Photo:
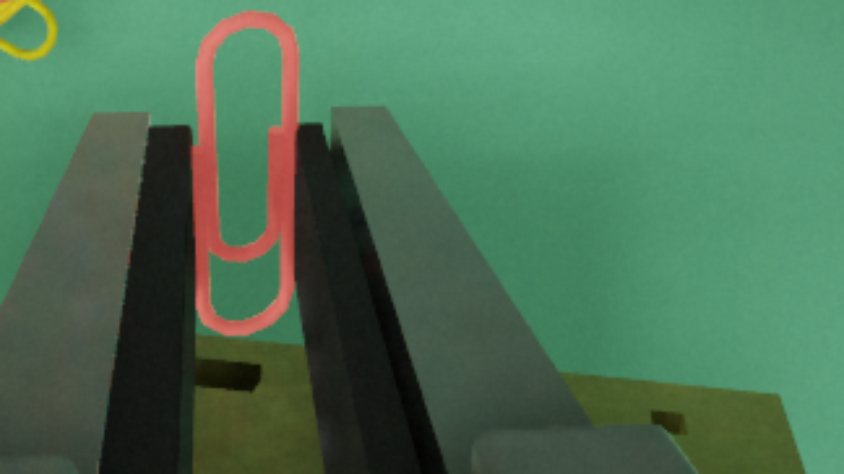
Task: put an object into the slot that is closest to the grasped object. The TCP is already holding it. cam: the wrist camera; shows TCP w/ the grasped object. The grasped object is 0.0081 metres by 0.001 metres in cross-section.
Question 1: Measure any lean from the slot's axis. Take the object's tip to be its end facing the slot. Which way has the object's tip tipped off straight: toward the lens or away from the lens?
Away from the lens, by 5°.

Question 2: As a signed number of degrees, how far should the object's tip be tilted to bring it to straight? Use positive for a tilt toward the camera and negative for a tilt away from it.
+5°

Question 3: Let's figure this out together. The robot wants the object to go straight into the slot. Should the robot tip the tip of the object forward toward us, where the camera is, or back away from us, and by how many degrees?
Forward toward us, 5 degrees.

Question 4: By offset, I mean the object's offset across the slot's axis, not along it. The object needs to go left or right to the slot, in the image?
Left

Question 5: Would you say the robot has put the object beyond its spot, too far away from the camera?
No

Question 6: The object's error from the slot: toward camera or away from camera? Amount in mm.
Toward camera, 3 mm.

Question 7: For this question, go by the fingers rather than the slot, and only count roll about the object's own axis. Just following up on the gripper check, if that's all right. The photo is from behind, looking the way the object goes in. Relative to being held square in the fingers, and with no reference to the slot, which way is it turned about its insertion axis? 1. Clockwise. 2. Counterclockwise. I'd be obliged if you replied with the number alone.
2

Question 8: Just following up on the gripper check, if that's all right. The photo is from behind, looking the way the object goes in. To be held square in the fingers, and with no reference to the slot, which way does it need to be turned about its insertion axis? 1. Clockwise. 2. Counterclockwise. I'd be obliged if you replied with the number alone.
1

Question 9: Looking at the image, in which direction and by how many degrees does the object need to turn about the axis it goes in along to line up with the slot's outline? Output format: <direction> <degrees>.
clockwise 29

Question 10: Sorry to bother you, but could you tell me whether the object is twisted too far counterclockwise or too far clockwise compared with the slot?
Counterclockwise

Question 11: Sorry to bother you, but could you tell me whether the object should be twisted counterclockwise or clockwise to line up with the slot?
Clockwise
